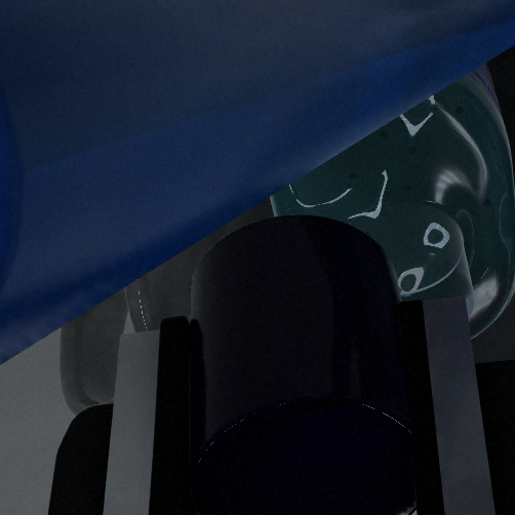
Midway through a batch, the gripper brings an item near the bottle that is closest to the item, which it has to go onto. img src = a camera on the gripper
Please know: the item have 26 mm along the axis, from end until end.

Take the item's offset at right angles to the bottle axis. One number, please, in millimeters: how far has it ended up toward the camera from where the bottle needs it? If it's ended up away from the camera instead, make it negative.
+12.5 mm

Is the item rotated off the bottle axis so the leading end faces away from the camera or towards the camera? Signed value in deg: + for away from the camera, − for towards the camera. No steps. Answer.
3

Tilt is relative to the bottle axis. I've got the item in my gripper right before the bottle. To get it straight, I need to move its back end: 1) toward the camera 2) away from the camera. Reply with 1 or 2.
2

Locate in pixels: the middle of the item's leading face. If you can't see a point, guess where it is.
(294, 295)

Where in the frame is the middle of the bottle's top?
(401, 249)

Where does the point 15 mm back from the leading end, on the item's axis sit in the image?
(304, 396)

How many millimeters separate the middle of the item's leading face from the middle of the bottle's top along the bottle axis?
17.6 mm

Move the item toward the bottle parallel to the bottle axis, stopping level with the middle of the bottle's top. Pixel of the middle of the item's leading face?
(283, 187)

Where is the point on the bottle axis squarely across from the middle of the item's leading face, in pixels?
(420, 354)

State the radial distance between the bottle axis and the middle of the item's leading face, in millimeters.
18.0
